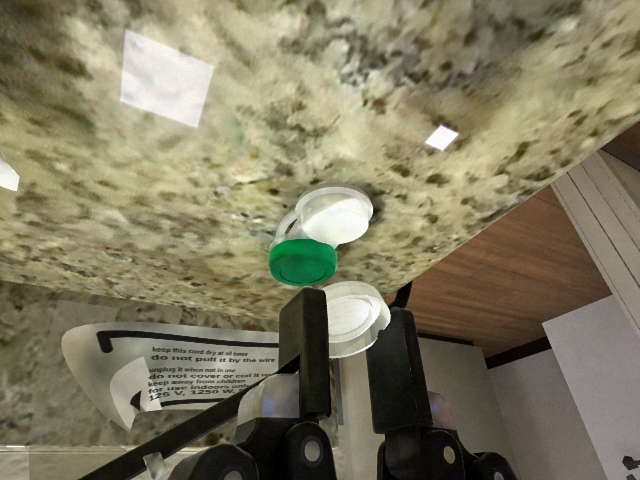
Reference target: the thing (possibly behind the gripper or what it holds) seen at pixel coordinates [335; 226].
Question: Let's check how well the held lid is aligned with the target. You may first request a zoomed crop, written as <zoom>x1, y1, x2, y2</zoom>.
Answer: <zoom>200, 180, 400, 380</zoom>
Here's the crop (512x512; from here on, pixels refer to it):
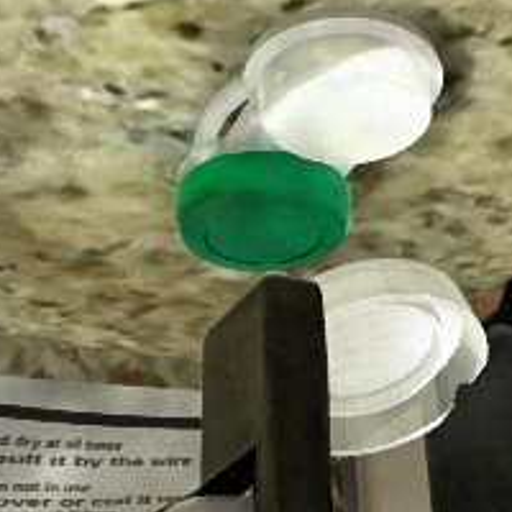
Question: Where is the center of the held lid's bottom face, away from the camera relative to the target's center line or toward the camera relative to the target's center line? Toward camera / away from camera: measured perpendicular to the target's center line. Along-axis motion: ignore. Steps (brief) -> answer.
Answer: Leading end at (360, 340), target at (346, 120)
Gap along the axis ≈ 34.5 mm
Pushed straight on, it lands at (343, 141)
Its miss has a component of 20.7 px away from the camera
Scale that way ≈ 3.73 px/mm
Offset = 20.7 / 3.73 = 5.5 mm
Answer: away
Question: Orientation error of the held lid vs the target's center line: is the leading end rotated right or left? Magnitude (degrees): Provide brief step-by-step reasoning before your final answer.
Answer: Leading end at (360, 340)
10 mm back along its center line: (379, 397)
If it were straight, that would be at (365, 410)
The difference has a component of 14.2 px right
At about 7.56 px/mm, that's 14.2 / 7.56 = 1.9 mm
Its back end leans asin(1.9 / 10) = 11° that way, so its leading end points left
Answer: 11° left
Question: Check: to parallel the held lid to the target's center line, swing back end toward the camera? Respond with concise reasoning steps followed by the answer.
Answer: If it were straight, the held lid would be seen about 67° from end-on
It's seen about 51° from end-on
Its back end leans 67 - 51 = 16° toward the camera, so its leading end points away from the camera
Answer: no
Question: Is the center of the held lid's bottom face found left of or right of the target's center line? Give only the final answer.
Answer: left
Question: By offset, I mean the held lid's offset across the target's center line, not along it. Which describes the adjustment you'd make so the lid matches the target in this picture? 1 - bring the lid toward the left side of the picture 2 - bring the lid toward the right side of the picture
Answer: 2
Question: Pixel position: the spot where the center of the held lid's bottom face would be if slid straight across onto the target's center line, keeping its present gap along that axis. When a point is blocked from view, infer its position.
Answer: (363, 323)
